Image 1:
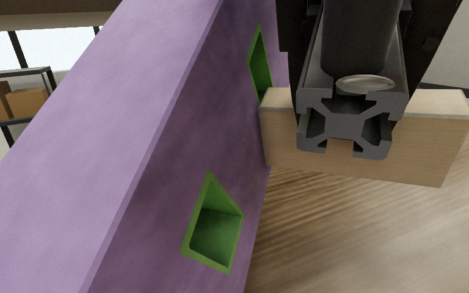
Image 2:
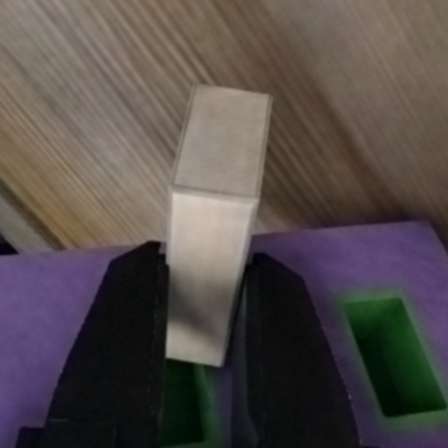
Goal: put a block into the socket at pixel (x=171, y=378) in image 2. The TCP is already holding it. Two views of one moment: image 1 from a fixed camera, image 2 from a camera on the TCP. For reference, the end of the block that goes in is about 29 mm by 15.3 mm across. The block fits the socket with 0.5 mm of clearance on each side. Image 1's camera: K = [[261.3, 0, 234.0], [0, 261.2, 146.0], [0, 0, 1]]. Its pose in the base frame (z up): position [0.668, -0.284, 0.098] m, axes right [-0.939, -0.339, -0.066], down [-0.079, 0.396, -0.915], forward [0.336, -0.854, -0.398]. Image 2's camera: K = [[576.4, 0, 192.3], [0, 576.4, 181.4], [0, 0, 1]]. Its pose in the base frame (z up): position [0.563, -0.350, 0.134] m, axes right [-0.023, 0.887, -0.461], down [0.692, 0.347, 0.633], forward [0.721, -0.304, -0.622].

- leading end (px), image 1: (266, 127)
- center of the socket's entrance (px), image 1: (263, 79)
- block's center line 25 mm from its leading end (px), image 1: (332, 132)
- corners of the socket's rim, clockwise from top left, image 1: (260, 29), (273, 91), (265, 121), (248, 64)
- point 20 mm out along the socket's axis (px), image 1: (319, 79)
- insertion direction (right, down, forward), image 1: [-0.93, -0.09, 0.36]
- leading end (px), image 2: (201, 311)
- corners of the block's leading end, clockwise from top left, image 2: (182, 260), (236, 269), (223, 369), (161, 358)
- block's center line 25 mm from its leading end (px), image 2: (209, 253)
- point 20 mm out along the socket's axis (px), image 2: (173, 337)
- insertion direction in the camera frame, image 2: [-0.05, 0.68, 0.73]
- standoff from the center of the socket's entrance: 0.4 mm
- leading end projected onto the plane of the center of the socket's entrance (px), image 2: (201, 312)
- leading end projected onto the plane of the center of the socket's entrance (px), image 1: (265, 127)
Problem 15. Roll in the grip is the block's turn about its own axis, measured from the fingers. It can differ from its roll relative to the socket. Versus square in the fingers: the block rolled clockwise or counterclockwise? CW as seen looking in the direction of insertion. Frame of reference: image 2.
clockwise
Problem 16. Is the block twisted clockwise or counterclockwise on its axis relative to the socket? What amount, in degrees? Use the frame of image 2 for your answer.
17 degrees clockwise
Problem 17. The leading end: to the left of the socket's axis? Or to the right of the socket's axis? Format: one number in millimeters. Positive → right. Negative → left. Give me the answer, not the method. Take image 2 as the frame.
5.8
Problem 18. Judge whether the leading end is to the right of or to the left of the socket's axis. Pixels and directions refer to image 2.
right
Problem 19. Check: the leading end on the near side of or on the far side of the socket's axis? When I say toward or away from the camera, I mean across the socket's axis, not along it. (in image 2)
far side
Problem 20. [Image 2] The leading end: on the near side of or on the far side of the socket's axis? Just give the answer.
far side
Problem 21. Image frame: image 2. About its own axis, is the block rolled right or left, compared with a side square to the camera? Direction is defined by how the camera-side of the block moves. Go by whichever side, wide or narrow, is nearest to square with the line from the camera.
left
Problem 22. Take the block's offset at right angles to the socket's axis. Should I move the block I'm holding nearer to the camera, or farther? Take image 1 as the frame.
I should move it nearer.
